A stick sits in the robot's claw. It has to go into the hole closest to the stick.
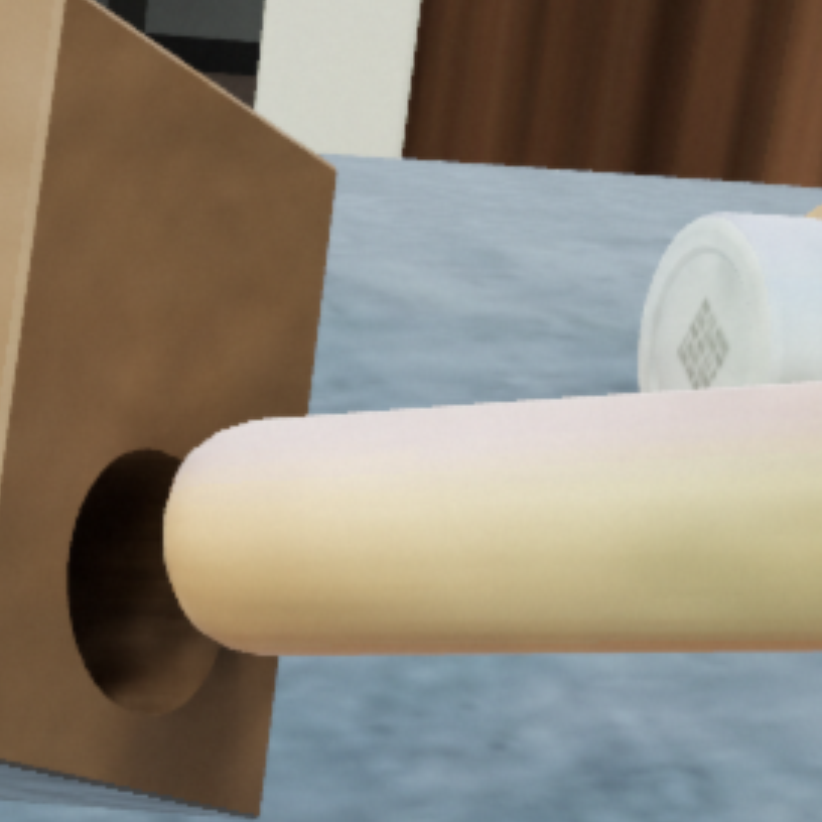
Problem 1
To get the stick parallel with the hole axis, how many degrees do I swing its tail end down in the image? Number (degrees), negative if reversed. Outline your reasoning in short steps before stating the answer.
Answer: Leading end at [203, 540]
30 mm back along its center line: [624, 527]
If it were straight, that would be at [622, 540]
The difference has a component of 13.3 px up in the image
At about 17.08 px/mm, that's 13.3 / 17.08 = 0.8 mm
Its tail end leans asin(0.8 / 30) = 2° that way, so its leading end points down in the image
Answer: 2

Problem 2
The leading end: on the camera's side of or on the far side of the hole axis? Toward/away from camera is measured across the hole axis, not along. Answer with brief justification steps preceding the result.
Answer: Leading end at [203, 540], hole at [152, 582]
Gap along the axis ≈ 1.5 mm
Pushed straight in, it lands at [184, 540]
Its miss has a component of 32.6 px away from the camera
Scale that way ≈ 9.02 px/mm
Offset = 32.6 / 9.02 = 3.6 mm
Answer: far side
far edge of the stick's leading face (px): [258, 541]
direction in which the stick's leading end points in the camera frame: [-0.85, -0.02, 0.52]
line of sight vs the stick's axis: 55°
